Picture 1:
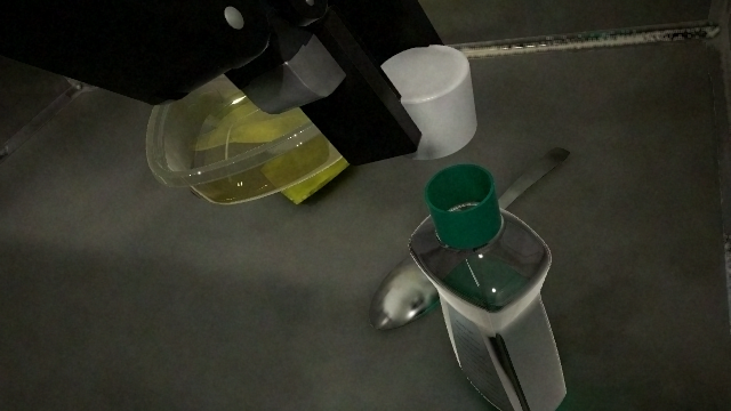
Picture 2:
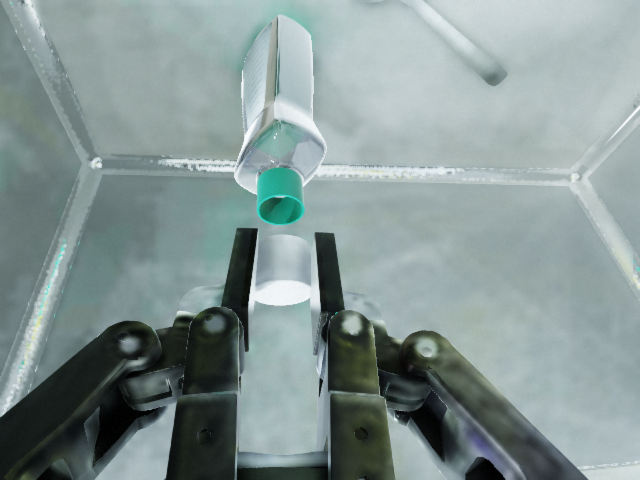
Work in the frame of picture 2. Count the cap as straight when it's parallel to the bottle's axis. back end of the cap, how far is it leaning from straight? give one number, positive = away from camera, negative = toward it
+4°
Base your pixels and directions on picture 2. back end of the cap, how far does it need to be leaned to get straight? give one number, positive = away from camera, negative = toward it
-4°
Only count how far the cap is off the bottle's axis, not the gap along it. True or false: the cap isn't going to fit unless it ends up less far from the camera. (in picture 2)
False
